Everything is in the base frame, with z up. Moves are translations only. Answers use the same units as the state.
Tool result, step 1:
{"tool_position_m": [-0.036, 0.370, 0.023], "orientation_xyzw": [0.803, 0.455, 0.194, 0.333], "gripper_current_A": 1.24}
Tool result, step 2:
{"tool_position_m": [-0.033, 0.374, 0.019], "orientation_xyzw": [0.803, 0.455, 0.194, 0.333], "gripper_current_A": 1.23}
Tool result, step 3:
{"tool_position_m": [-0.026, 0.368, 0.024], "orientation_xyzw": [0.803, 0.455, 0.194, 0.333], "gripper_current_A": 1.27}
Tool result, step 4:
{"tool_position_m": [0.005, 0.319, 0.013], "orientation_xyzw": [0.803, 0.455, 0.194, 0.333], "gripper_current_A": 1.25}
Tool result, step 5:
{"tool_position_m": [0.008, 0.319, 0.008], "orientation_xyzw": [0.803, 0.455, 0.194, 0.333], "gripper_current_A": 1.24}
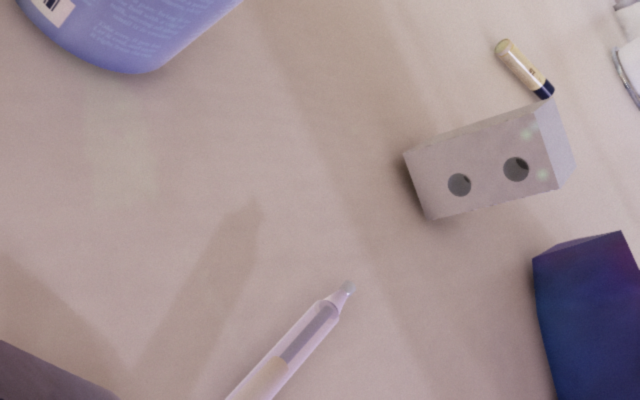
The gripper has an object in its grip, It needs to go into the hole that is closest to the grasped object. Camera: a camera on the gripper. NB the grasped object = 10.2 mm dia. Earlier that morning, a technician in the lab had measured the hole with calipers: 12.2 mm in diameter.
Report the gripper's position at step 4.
[0.005, 0.319, 0.013]
